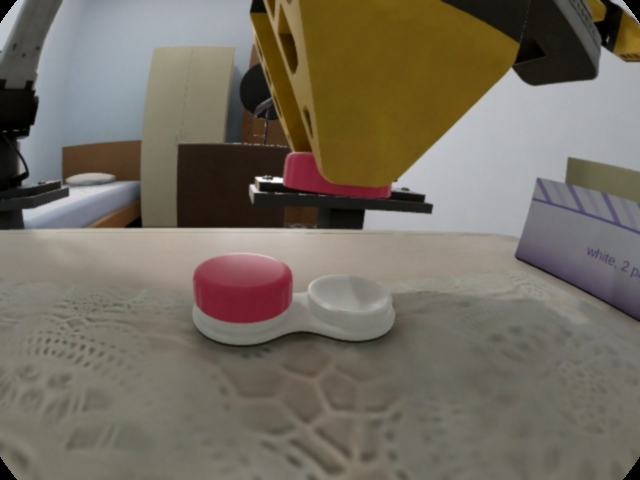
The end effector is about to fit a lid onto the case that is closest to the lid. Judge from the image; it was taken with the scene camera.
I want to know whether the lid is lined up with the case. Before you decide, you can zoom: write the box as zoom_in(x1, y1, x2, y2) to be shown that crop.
zoom_in(220, 110, 490, 380)
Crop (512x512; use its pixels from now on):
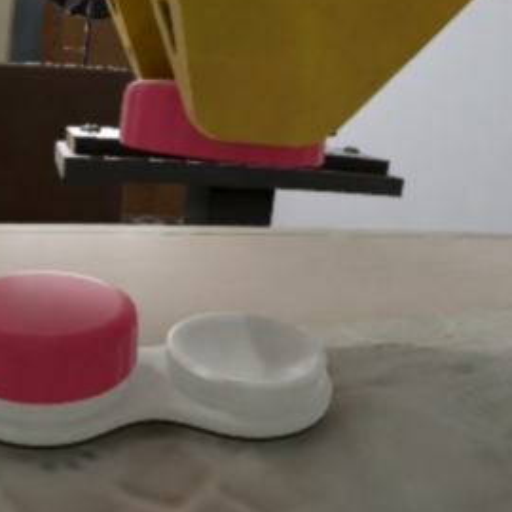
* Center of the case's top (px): [247, 344]
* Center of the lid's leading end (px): [221, 150]
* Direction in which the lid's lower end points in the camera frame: [-0.10, 0.96, 0.27]
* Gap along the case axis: 30.3 mm
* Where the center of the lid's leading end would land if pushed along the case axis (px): [199, 345]

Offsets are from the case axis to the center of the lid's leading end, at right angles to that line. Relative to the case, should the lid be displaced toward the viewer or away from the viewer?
Away from the viewer

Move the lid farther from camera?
Yes

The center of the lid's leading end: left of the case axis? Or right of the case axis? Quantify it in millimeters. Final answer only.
7.6 mm left

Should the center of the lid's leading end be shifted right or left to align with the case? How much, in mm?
7.6 mm right
